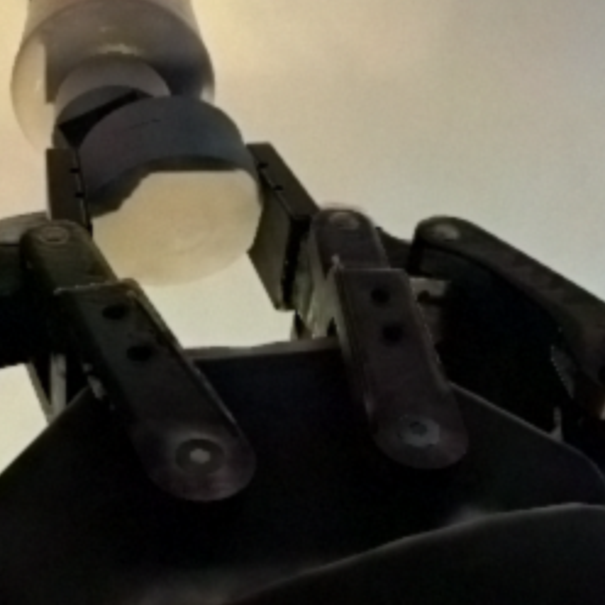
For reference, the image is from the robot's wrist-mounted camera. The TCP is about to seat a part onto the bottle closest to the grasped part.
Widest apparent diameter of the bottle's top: 127 px
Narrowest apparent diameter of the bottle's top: 108 px
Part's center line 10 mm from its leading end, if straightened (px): [163, 190]
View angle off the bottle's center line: 31°
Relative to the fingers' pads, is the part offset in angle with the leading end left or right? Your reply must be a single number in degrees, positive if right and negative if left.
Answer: 0
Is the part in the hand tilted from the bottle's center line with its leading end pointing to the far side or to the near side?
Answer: Near side
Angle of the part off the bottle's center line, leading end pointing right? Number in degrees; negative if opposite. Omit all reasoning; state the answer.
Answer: -4
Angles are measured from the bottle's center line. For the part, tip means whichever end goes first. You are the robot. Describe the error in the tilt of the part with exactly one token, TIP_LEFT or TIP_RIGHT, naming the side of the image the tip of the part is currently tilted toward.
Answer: TIP_LEFT
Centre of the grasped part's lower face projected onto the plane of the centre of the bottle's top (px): [155, 122]
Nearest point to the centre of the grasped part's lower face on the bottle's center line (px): [115, 184]
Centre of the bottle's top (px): [114, 141]
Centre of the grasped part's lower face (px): [160, 164]
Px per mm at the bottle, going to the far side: 3.5
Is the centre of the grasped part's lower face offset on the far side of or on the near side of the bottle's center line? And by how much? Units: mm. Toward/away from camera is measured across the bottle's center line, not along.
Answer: 5 mm to the near side
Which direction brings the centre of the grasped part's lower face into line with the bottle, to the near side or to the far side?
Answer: Far side
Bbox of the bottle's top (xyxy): [51, 85, 177, 193]
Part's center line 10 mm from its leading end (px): [167, 196]
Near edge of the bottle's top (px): [109, 84]
